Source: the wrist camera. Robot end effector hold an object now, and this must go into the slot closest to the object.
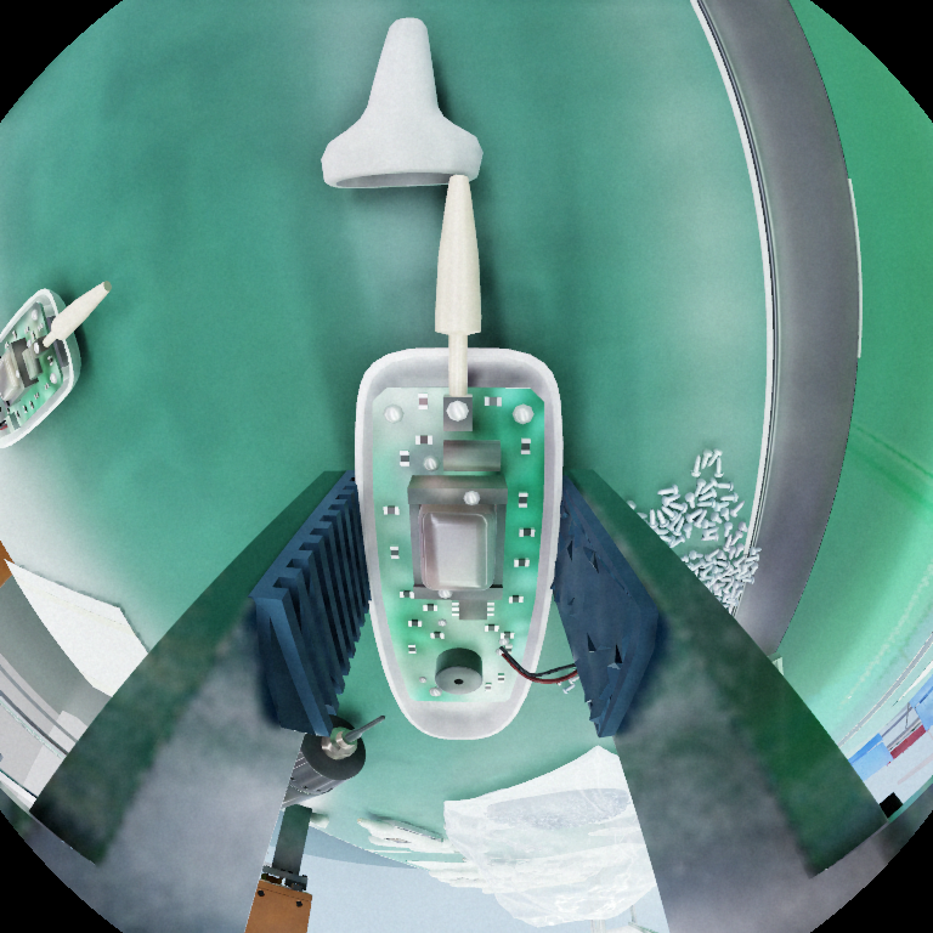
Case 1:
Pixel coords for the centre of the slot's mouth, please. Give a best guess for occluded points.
(399, 179)
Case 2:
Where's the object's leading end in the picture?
(459, 178)
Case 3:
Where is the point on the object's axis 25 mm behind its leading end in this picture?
(458, 334)
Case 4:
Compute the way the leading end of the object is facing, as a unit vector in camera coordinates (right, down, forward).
[0.00, -0.95, -0.30]
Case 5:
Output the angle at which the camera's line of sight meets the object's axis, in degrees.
66
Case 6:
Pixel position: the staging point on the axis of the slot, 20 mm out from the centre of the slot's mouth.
(398, 291)
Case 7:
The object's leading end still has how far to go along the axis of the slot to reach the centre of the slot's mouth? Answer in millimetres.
1.6 mm
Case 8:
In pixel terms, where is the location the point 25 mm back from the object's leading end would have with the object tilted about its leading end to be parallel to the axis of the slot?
(455, 333)
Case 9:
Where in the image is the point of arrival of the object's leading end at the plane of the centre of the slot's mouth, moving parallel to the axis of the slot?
(459, 168)
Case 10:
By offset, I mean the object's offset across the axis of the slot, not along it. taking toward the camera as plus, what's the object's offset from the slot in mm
+7.3 mm
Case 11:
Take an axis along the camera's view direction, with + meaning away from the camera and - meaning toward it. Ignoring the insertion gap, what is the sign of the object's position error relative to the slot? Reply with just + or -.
-
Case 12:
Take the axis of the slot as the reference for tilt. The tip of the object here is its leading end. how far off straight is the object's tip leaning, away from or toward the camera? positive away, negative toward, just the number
+9°
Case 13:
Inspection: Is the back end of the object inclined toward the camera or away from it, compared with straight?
The back end is inclined 9° toward the camera.
